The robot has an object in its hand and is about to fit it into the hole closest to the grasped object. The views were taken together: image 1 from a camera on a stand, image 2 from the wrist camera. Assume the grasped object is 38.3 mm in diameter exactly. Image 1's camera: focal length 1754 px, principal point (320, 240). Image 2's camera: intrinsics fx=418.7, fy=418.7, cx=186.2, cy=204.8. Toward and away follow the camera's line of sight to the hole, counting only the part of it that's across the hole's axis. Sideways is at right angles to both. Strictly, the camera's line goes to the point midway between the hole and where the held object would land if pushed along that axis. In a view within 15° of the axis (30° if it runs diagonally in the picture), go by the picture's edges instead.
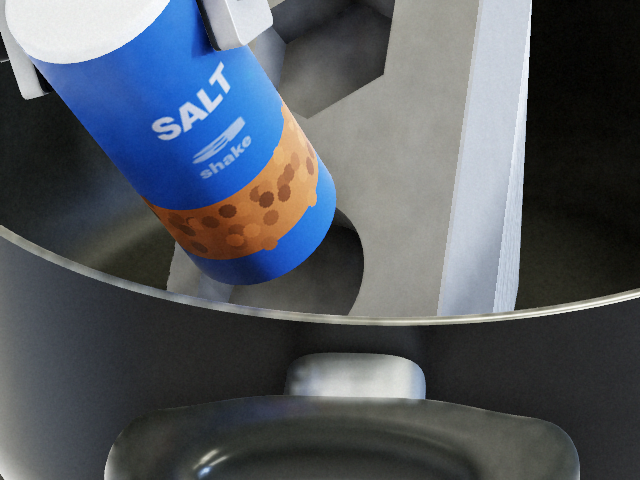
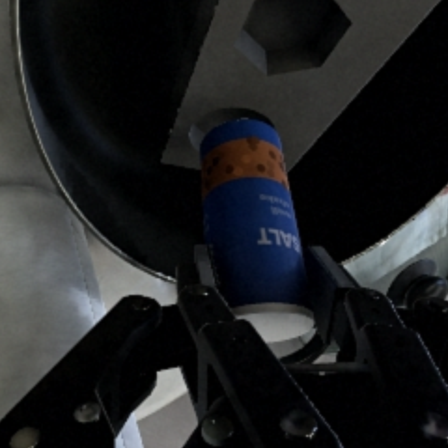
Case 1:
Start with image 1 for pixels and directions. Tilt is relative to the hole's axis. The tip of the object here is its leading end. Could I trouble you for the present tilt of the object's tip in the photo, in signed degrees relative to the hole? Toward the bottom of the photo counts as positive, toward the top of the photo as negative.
+6°

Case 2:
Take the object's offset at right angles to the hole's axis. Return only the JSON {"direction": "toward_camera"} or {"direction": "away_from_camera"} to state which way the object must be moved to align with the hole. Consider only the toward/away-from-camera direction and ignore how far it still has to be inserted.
{"direction": "toward_camera"}

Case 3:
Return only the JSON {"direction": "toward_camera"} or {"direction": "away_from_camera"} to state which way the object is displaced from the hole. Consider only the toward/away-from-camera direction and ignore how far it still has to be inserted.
{"direction": "away_from_camera"}

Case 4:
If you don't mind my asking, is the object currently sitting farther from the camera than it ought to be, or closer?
farther

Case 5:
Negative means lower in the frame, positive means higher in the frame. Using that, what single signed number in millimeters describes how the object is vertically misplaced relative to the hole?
+8 mm

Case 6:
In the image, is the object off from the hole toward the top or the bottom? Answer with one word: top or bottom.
top

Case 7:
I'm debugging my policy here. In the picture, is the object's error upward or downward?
Upward
